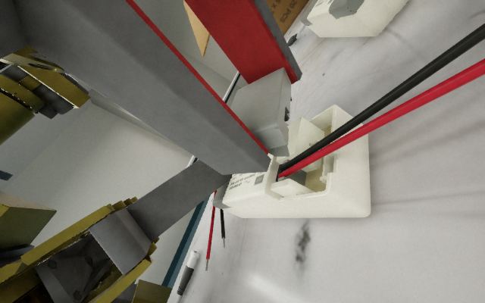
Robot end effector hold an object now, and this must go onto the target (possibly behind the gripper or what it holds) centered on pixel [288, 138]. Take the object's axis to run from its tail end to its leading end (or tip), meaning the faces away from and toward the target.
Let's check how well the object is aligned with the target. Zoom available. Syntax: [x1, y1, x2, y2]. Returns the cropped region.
[190, 70, 310, 190]
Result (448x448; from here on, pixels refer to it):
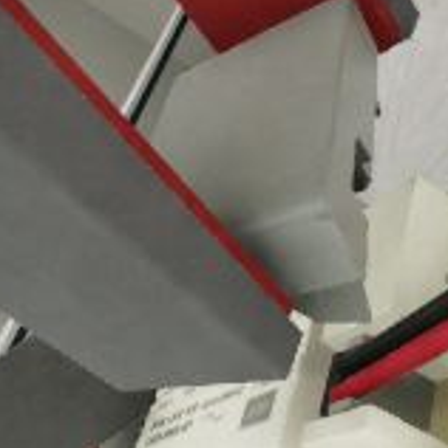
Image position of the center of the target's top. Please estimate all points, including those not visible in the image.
(368, 257)
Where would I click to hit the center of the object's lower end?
(294, 231)
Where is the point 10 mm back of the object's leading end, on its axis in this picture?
(254, 172)
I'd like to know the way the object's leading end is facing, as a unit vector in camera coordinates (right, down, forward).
[0.55, 0.61, 0.57]
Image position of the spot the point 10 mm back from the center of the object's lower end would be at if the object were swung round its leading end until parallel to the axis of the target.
(225, 190)
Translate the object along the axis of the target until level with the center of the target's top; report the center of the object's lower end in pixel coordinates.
(351, 265)
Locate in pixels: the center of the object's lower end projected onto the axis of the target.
(309, 221)
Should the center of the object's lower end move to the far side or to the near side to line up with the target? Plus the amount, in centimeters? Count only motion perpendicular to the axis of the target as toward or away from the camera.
0.3 cm to the near side
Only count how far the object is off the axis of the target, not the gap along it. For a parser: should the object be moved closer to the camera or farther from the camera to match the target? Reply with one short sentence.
It should be moved closer to the camera.
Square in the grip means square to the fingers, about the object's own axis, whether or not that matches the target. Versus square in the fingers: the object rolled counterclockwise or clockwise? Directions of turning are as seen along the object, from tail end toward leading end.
Counterclockwise
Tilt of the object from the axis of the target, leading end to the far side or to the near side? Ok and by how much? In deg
19° to the far side
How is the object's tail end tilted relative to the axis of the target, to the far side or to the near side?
Near side
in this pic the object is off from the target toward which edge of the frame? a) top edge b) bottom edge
b
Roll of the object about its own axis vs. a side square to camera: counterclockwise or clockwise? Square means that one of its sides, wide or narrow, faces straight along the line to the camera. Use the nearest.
Clockwise
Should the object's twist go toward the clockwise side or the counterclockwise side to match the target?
clockwise
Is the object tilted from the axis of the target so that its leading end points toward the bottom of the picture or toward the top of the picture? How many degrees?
20° down
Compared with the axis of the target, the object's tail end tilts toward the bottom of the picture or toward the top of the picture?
Up
